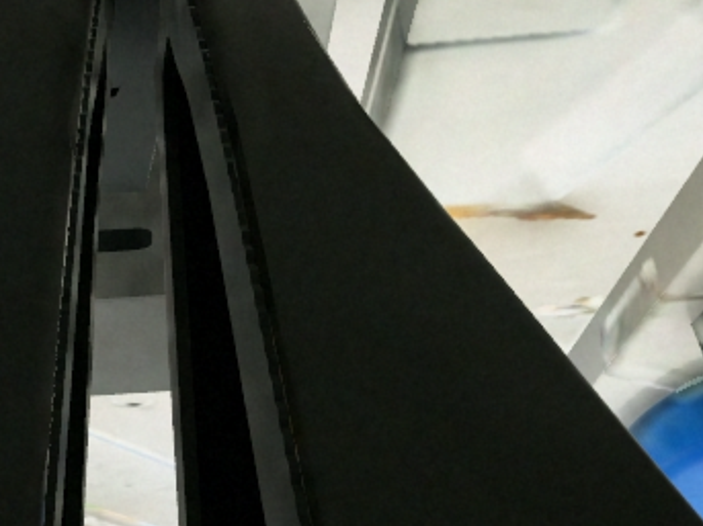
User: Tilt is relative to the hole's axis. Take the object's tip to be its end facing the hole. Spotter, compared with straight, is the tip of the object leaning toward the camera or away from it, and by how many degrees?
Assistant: Away from the camera, 11°

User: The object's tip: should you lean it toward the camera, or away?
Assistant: toward

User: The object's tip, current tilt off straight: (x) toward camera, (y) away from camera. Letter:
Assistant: y

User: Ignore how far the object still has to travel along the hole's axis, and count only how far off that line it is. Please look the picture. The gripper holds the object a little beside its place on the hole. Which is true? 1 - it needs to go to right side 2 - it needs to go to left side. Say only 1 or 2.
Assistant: 2

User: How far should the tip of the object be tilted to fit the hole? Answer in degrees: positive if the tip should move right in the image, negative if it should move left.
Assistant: +6°

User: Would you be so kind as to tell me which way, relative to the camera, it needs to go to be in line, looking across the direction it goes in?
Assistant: Toward the camera
